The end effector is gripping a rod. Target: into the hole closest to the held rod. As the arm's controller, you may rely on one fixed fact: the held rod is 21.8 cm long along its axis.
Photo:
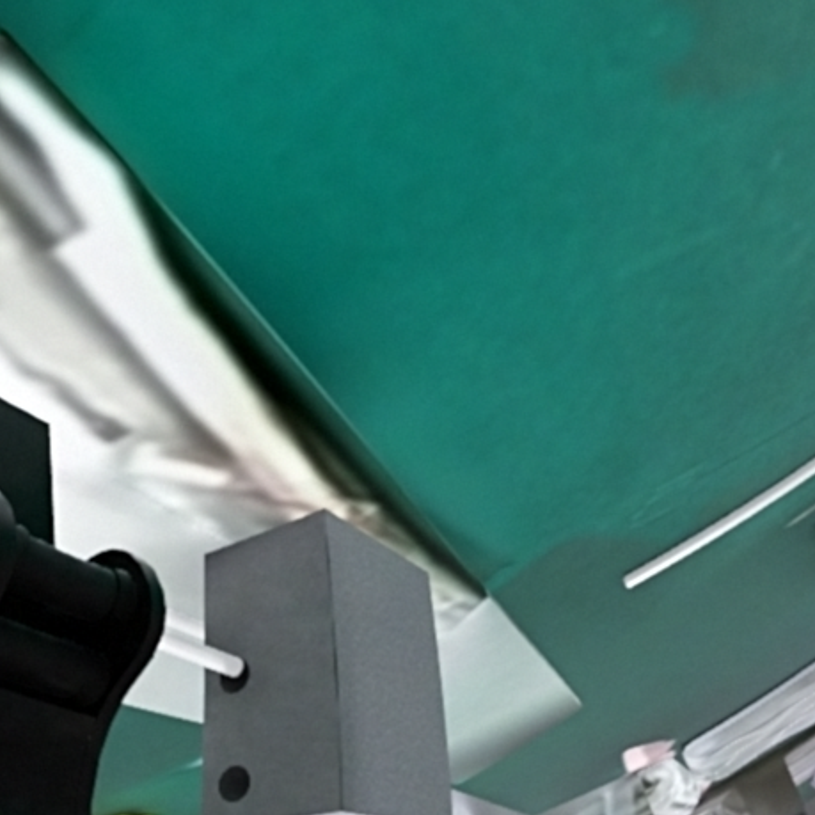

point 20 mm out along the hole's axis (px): [183, 656]
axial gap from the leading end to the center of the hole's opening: 3.2 mm
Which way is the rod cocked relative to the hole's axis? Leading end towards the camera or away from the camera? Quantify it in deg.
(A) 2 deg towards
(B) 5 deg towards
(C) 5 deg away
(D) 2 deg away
B
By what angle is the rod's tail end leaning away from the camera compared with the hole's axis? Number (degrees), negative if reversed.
5
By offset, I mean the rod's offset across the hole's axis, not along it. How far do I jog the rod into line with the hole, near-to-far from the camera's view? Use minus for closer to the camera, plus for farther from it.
+2.4 mm
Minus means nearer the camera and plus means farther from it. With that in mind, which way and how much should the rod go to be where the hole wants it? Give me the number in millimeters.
+2.4 mm
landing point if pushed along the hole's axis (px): [244, 670]
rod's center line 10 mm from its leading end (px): [209, 657]
